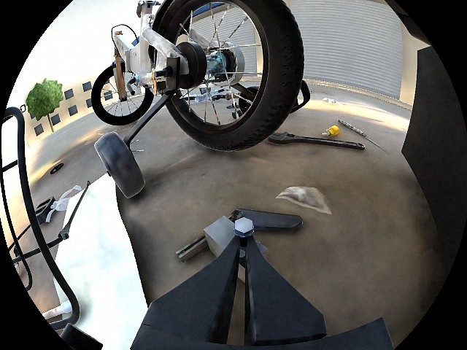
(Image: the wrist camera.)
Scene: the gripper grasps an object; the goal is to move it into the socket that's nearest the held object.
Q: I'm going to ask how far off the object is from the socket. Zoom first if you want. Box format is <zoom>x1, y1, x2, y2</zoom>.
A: <zoom>200, 200, 300, 300</zoom>
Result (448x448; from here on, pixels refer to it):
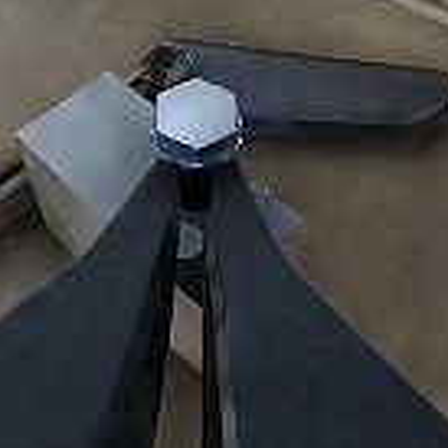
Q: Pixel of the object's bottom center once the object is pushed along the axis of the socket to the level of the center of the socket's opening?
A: (196, 230)
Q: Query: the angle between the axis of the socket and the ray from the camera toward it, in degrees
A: 28.0 degrees
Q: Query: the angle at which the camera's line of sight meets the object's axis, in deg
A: 30.0 degrees
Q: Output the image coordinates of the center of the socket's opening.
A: (183, 240)
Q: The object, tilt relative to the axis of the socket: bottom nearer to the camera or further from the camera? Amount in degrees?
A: further, 1.6 degrees
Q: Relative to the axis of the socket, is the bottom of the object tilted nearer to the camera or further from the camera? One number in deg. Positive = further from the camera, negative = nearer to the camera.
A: 1.6
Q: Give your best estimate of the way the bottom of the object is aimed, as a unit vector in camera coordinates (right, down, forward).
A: [0.03, 0.81, 0.59]
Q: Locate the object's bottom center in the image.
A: (194, 196)
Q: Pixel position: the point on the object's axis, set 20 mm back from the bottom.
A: (196, 119)
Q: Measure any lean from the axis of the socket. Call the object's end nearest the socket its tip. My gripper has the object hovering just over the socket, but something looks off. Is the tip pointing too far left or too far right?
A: Too far left.
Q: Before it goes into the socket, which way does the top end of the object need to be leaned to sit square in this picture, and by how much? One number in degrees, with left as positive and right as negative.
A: 2.1°
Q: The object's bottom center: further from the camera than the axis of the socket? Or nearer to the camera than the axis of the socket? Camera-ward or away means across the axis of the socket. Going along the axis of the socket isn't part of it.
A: further
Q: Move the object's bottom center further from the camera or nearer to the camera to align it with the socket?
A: nearer
